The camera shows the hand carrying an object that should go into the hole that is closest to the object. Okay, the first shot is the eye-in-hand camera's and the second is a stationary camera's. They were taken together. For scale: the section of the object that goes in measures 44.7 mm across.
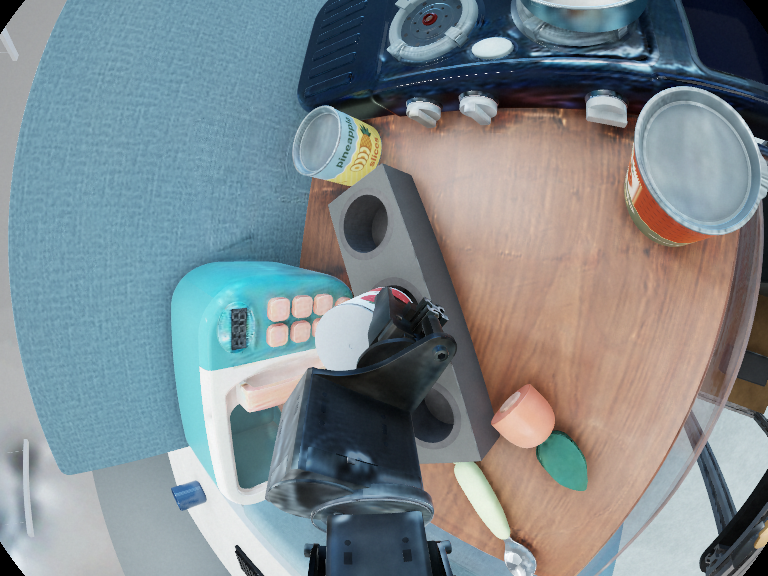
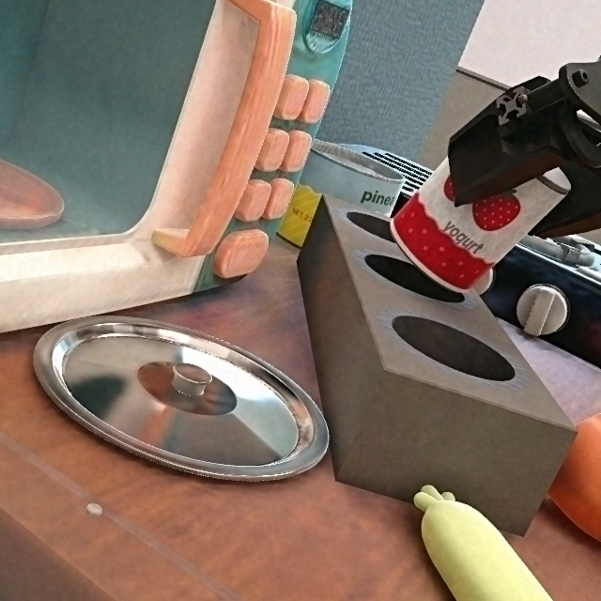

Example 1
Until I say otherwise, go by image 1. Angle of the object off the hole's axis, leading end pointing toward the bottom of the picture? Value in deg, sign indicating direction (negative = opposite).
-10
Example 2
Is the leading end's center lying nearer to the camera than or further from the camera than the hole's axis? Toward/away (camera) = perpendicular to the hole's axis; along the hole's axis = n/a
Nearer
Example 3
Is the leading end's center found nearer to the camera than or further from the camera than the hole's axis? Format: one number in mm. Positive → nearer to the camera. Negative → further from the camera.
2.0
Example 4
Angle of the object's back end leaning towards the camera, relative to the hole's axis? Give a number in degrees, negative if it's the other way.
18
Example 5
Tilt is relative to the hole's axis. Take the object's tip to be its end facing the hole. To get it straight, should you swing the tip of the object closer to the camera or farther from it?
closer
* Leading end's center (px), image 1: (386, 318)
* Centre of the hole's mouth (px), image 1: (394, 316)
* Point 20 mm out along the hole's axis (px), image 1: (376, 320)
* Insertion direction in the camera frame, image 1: [0.62, -0.05, 0.78]
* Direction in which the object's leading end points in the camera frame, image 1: [0.32, -0.16, 0.94]
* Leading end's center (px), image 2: (428, 256)
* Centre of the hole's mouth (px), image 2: (414, 277)
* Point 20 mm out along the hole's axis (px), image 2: (432, 235)
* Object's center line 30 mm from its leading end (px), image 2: (477, 205)
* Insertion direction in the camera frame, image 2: [-0.35, 0.89, 0.30]
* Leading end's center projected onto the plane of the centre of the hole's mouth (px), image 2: (418, 279)
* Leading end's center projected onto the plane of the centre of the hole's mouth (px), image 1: (396, 316)
